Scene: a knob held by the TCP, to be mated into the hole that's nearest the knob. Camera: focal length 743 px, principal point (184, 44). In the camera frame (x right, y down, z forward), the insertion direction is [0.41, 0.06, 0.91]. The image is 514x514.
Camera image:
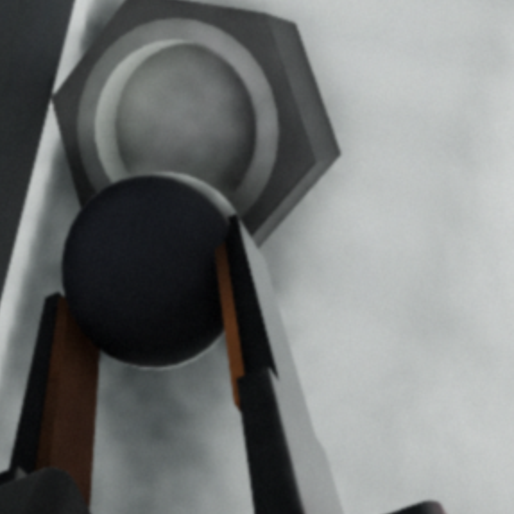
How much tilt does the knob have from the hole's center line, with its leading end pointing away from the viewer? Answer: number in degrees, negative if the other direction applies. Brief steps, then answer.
If it were straight, the knob would be seen about 28° from end-on
It's seen about 17° from end-on
Its rear end leans 28 - 17 = 11° toward the viewer, so its leading end points away from the viewer
So: 11

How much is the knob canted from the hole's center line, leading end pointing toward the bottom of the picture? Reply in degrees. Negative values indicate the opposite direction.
1

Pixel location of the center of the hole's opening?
(171, 128)

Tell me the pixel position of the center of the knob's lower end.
(167, 260)

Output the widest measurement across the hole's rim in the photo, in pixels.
179 px

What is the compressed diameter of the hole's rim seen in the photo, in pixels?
160 px

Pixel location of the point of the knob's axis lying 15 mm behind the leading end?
(150, 269)

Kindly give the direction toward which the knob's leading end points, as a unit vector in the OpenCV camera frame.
[0.24, 0.13, 0.96]

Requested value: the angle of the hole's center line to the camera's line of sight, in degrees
25 degrees

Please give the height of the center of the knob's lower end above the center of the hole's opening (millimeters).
17.4 mm

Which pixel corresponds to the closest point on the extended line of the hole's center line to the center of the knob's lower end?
(143, 130)

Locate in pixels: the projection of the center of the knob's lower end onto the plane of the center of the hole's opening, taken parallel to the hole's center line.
(194, 247)
